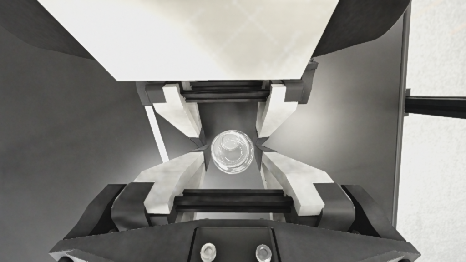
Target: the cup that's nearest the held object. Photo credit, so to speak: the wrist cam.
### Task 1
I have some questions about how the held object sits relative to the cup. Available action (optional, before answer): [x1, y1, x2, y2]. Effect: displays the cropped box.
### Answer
[180, 110, 280, 210]
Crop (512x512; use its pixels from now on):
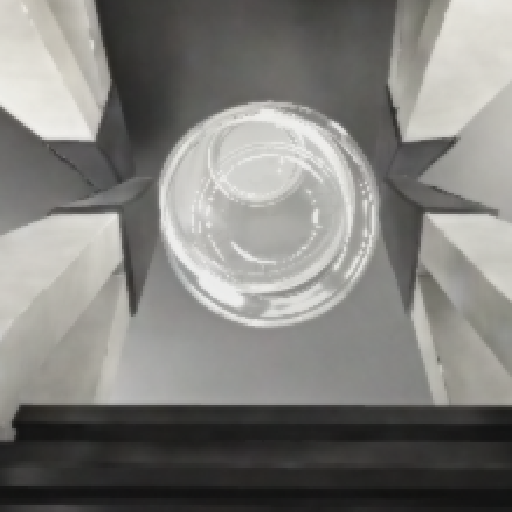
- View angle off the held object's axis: 8°
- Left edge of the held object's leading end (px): (156,214)
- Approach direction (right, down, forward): [-0.01, -0.23, 0.97]
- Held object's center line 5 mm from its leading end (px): (269,217)

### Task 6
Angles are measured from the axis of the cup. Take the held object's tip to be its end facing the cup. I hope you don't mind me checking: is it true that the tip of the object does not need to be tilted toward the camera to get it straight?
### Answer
No

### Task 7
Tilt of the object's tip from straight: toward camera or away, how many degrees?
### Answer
Away, 13°
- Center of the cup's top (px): (256,204)
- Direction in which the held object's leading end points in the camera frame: [0.00, -0.01, 1.00]
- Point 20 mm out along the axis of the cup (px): (255,240)
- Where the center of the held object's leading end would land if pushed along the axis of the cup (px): (269,204)
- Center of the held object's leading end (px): (269,213)
